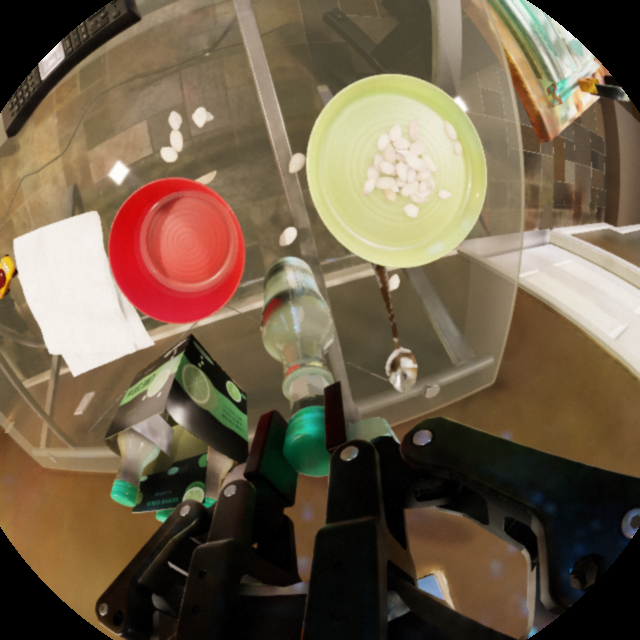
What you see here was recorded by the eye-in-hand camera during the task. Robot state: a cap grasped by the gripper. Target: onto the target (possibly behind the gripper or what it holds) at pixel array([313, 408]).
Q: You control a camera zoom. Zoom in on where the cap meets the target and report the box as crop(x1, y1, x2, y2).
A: crop(270, 360, 400, 490)
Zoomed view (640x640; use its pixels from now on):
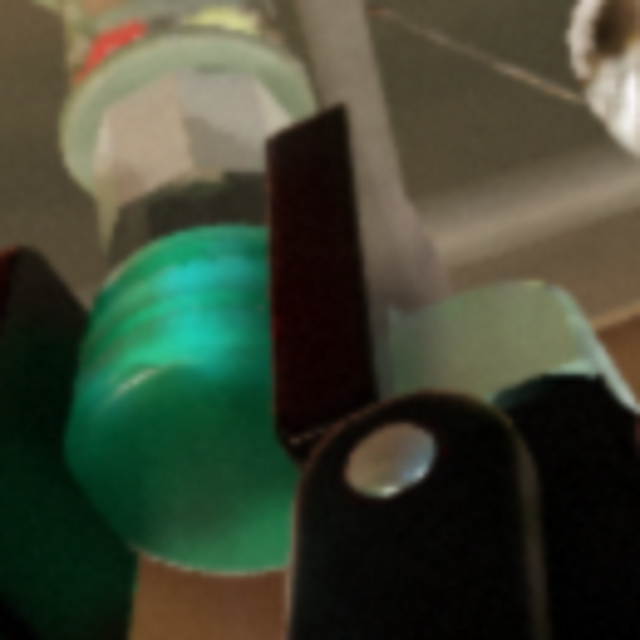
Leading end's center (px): (233, 346)
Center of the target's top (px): (212, 241)
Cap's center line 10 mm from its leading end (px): (231, 418)
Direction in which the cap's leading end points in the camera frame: [0.01, -0.21, 0.98]
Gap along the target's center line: 12.4 mm
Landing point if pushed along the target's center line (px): (211, 240)
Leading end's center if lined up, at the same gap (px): (234, 347)
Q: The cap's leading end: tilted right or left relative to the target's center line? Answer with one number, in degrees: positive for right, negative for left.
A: 8
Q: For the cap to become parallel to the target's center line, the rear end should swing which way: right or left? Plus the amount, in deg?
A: 8° right
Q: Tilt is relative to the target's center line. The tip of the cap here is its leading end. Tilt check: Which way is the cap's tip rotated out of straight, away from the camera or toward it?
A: The tip is rotated 19° away from the camera.
